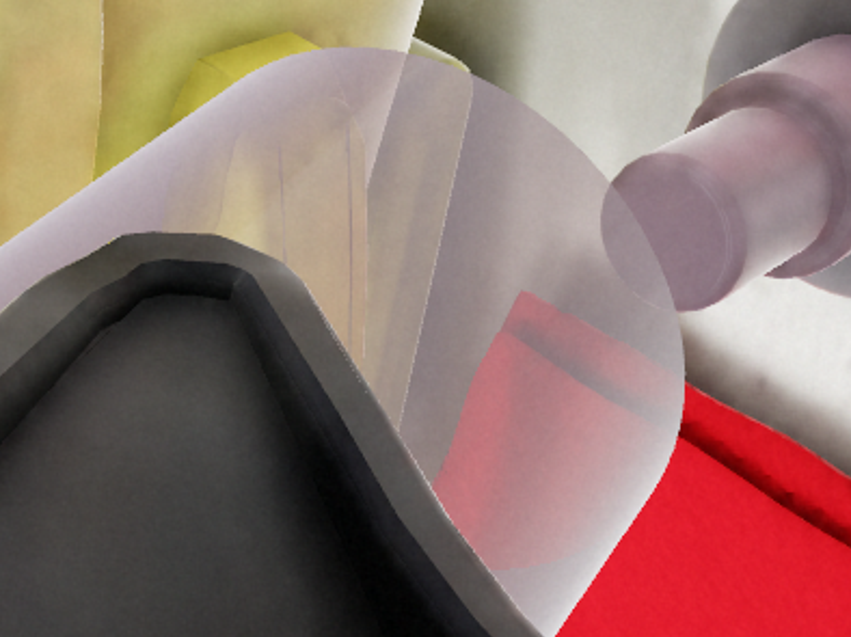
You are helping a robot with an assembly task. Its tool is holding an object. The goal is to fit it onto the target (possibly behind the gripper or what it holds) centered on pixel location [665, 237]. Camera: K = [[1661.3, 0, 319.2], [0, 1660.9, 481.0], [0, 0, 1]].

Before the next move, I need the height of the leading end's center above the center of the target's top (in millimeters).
31.6 mm
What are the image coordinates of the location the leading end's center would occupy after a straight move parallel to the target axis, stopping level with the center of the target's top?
(609, 221)
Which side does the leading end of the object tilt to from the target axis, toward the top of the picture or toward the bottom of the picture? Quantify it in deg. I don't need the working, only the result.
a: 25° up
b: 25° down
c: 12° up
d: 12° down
c
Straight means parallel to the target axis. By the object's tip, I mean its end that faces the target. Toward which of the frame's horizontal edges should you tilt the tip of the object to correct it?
Toward the bottom edge
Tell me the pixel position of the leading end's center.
(404, 329)
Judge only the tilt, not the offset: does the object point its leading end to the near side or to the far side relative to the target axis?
Far side
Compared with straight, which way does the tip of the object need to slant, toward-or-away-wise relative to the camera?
Toward the camera
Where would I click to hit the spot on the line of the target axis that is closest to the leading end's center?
(462, 350)
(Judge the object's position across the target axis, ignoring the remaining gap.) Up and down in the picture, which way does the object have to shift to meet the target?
Down
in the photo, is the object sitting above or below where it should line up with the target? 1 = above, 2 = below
1
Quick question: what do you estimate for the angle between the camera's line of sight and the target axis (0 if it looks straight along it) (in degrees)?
36°
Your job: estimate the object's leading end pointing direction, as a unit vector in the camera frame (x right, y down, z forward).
[0.50, -0.54, 0.68]
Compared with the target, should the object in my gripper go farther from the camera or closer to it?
It should go closer to the camera.
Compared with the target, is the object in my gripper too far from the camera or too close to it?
It's too far from the camera.
